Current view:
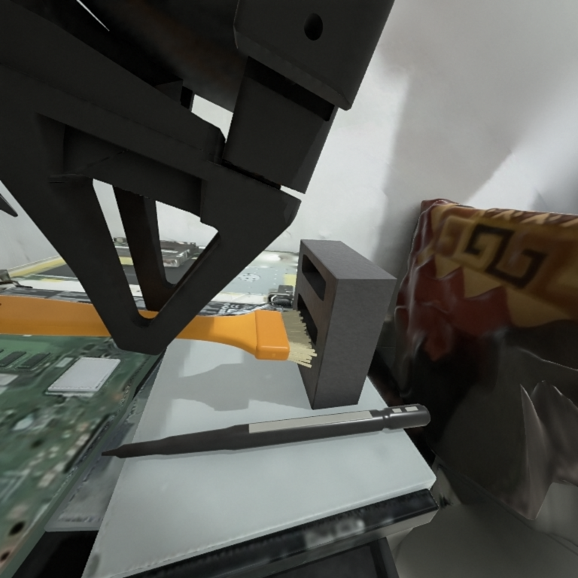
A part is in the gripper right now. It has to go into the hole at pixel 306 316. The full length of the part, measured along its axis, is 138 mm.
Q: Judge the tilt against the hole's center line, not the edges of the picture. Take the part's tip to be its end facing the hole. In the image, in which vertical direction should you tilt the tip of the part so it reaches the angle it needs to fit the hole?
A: Up
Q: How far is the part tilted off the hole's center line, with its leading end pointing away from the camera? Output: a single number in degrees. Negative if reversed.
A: 3
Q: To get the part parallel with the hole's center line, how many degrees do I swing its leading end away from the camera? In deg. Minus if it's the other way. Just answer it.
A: -3
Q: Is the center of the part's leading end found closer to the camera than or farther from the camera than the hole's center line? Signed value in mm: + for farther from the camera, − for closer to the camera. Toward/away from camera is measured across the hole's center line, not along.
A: -10.5
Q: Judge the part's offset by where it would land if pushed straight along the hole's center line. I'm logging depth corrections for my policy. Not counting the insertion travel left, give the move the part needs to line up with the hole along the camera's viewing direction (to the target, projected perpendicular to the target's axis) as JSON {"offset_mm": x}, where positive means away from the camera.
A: {"offset_mm": 10.5}
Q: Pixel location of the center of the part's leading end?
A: [306, 335]
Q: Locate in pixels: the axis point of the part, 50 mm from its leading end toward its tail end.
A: [200, 327]
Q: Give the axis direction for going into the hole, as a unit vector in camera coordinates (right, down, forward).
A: [0.98, -0.01, 0.22]
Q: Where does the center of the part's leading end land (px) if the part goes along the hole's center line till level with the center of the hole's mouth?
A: [312, 334]
